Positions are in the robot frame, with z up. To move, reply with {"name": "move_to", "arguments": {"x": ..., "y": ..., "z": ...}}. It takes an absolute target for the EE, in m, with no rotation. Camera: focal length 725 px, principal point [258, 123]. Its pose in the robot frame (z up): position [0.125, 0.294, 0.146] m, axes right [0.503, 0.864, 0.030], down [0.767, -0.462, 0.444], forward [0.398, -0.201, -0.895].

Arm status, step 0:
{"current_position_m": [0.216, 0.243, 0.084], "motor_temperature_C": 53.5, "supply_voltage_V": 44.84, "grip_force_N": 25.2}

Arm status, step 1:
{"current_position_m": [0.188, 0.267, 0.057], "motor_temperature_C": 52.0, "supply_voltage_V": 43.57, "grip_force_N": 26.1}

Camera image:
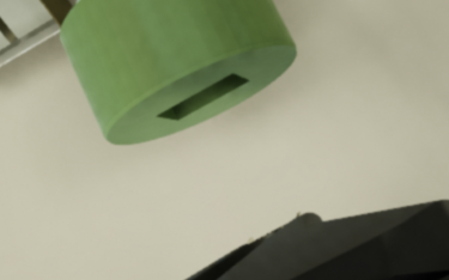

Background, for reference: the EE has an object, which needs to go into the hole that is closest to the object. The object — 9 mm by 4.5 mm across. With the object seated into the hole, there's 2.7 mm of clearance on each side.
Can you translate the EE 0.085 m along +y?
{"name": "move_to", "arguments": {"x": 0.188, "y": 0.352, "z": 0.057}}
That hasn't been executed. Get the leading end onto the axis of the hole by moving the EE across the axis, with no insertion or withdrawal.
{"name": "move_to", "arguments": {"x": 0.190, "y": 0.265, "z": 0.054}}
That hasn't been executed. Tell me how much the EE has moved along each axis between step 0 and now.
[-0.028, 0.024, -0.027]
